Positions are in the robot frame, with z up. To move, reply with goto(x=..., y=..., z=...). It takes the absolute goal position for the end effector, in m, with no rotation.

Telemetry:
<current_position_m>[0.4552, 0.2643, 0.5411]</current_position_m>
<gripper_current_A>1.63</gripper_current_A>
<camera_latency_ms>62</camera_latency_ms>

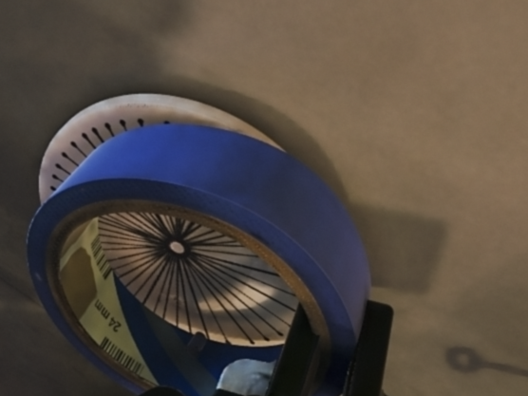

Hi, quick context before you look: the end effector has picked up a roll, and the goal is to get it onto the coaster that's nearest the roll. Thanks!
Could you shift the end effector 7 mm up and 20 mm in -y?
goto(x=0.4552, y=0.2443, z=0.5481)
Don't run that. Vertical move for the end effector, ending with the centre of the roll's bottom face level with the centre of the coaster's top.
goto(x=0.4552, y=0.2643, z=0.5313)
